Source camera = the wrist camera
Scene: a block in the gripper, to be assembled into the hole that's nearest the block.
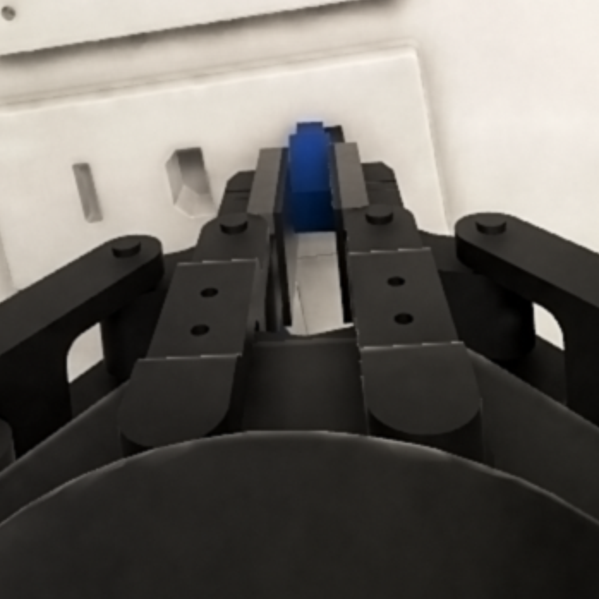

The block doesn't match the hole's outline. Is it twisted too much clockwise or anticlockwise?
clockwise
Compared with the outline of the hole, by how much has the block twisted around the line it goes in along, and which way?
Clockwise, 7°.
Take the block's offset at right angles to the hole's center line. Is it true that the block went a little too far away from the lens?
No
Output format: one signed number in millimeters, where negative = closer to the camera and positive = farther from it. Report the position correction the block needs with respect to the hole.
2.2
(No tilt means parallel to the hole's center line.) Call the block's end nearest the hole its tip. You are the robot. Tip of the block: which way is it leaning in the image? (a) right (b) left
b
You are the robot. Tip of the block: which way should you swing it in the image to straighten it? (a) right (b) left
a
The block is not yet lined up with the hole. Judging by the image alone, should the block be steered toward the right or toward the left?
Toward the right
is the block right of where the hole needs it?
no
